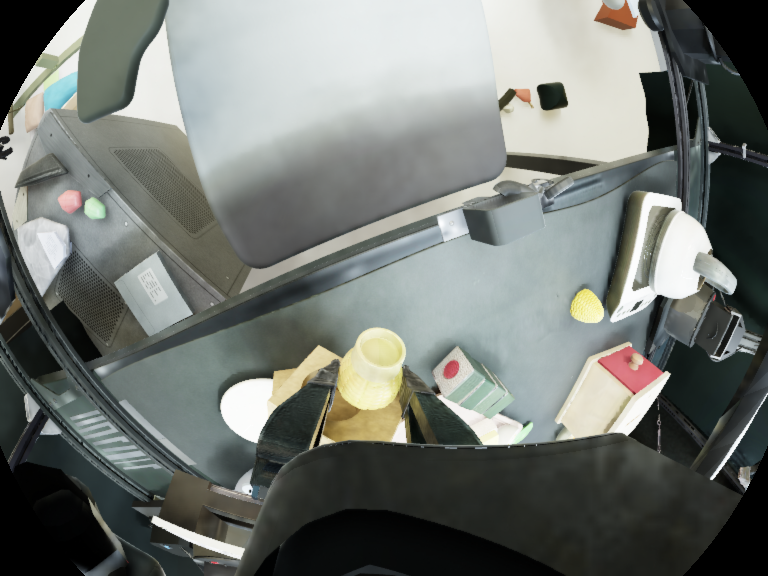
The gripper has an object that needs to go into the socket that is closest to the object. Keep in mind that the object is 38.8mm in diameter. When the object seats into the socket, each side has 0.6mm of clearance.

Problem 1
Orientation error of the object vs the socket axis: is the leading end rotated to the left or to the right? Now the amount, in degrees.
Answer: right, 1 degree
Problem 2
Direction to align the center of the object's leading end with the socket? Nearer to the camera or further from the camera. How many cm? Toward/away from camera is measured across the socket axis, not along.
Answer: nearer, 0.8 cm
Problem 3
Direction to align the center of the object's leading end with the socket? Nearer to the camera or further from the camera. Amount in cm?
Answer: nearer, 0.8 cm
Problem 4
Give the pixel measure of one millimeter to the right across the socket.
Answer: 1.6
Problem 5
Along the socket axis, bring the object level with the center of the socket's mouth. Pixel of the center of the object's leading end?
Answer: (363, 392)
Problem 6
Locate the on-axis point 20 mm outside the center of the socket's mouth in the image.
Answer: (338, 374)
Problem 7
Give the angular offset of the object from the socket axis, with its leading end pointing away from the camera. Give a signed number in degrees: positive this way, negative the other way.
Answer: 9
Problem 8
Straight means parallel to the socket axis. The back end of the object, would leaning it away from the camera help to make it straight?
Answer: Yes
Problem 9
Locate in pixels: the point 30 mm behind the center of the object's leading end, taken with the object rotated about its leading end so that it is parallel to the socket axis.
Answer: (380, 350)
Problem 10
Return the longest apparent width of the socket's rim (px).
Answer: 65 px
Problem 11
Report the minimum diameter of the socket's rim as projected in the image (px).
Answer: 52 px
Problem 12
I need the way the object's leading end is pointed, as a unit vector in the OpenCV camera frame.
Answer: [-0.23, 0.72, 0.66]
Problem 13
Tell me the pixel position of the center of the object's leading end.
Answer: (367, 382)
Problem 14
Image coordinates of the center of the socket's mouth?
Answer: (332, 393)
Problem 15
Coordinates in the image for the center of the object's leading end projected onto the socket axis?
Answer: (335, 383)
